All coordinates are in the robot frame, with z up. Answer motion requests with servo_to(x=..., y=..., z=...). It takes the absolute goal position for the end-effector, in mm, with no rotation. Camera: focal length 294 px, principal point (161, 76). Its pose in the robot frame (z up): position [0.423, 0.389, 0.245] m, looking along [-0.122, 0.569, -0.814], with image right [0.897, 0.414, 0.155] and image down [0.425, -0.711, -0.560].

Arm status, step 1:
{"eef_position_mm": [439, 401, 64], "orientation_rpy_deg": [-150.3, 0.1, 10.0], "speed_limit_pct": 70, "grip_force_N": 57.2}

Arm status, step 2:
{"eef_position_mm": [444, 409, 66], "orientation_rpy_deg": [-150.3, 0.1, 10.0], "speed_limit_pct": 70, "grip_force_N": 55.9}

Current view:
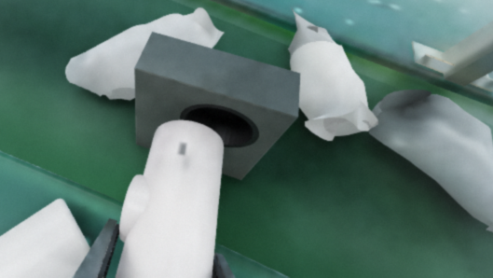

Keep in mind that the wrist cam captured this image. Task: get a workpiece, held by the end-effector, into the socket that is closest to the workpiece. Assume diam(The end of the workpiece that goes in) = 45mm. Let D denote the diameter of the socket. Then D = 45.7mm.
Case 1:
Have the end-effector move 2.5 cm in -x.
servo_to(x=419, y=409, z=66)
